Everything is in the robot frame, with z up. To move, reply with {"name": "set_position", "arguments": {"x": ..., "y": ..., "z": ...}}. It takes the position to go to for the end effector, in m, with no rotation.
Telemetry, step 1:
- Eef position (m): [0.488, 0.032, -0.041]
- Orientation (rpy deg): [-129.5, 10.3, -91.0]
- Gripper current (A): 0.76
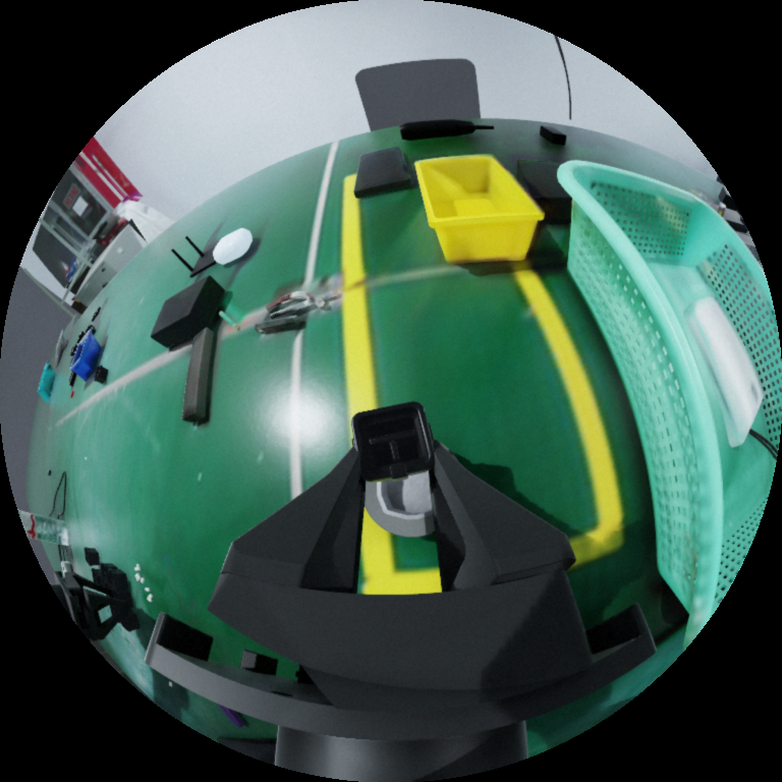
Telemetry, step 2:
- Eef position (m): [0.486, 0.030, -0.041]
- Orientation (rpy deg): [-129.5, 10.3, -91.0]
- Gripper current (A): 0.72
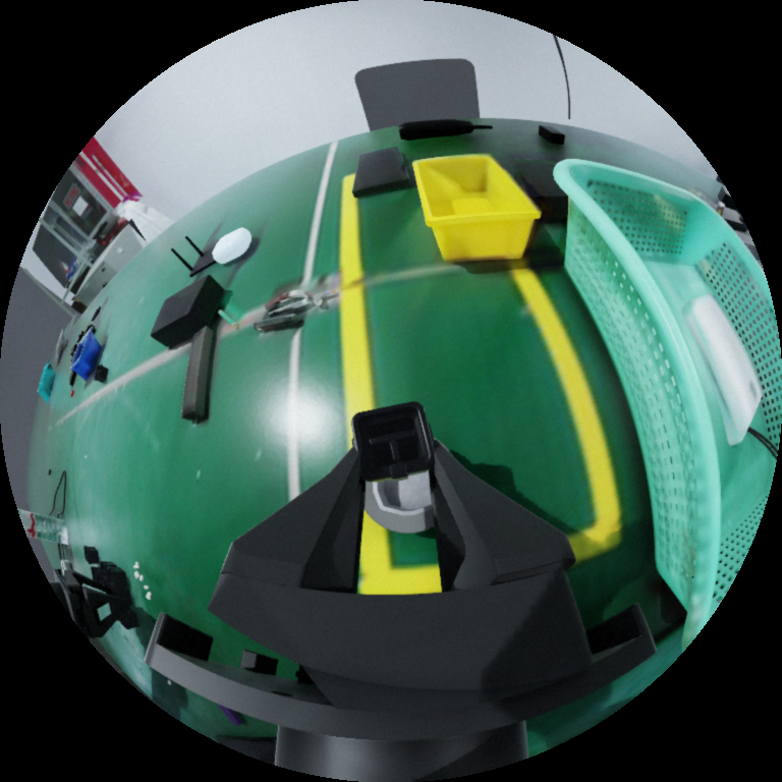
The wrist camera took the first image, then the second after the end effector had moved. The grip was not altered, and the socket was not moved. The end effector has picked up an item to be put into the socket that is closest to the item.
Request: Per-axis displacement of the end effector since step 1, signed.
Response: [-0.002, -0.002, 0.000]
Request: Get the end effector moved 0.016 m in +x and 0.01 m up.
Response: {"name": "set_position", "arguments": {"x": 0.502, "y": 0.030, "z": -0.031}}
